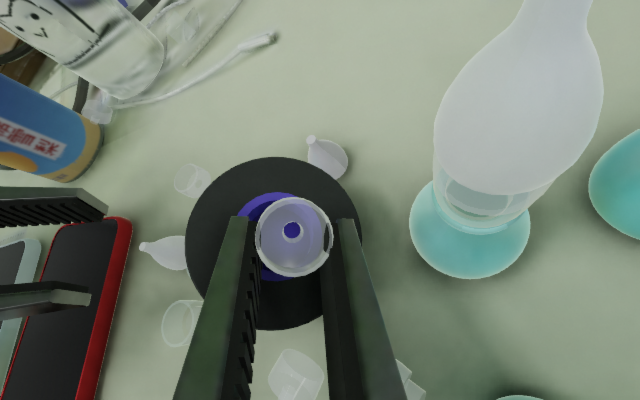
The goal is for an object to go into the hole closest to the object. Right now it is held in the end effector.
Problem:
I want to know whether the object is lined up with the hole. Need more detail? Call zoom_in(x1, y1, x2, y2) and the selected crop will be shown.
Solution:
zoom_in(210, 150, 370, 310)
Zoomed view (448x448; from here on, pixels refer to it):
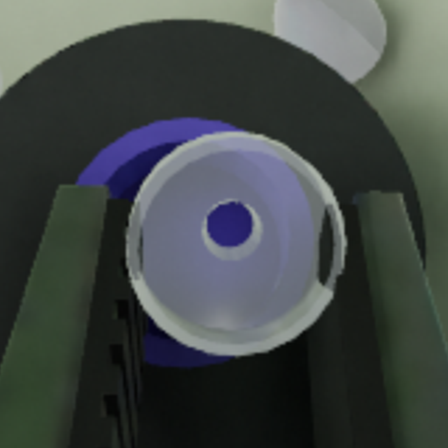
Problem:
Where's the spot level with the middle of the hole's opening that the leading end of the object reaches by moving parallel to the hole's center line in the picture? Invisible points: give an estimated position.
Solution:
(226, 242)
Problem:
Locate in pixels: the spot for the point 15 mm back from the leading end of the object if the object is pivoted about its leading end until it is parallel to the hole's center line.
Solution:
(237, 187)
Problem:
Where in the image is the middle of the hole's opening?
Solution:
(189, 236)
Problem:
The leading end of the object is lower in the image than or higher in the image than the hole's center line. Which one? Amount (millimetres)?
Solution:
Lower, 0.6 mm
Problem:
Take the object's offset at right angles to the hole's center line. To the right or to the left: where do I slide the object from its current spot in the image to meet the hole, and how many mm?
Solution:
To the left, 4.4 mm
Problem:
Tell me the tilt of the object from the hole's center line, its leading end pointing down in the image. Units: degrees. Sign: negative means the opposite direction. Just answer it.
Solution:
-19.3
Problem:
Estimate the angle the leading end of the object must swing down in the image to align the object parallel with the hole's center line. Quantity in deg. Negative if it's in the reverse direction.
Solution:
19.3
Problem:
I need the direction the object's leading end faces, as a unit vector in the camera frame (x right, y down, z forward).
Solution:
[-0.15, -0.01, 0.99]
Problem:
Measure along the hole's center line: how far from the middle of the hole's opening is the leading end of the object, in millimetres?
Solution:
Hard to tell when looking along the axis: about 7 to 18 mm. A side view would settle it.
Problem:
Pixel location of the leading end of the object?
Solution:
(229, 224)
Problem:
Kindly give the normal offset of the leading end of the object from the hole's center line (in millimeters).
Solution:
4.5 mm
